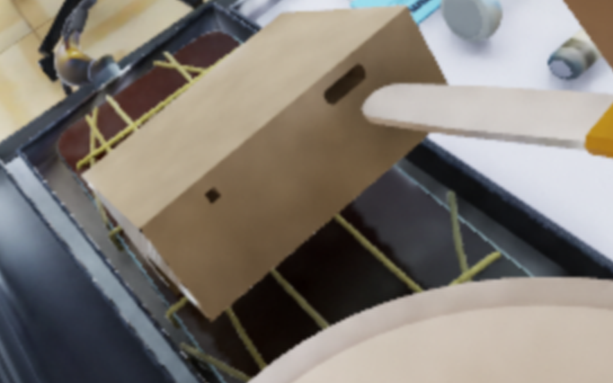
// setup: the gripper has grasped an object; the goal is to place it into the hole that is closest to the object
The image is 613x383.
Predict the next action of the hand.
Tilt the object's rear end 3° toward the bottom of the picture, pivoting on its leading end. Turn it 9° clockwise, as seen from its rear end. Move the object 2.8 mm toward the top of the picture and 2.3 mm toward the viewer. Then slide it straight in.
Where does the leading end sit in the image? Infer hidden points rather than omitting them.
(369, 102)
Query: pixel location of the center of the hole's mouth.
(345, 84)
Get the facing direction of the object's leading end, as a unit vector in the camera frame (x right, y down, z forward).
[-0.26, -0.15, 0.95]
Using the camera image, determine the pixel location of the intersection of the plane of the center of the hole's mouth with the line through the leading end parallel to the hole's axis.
(352, 100)
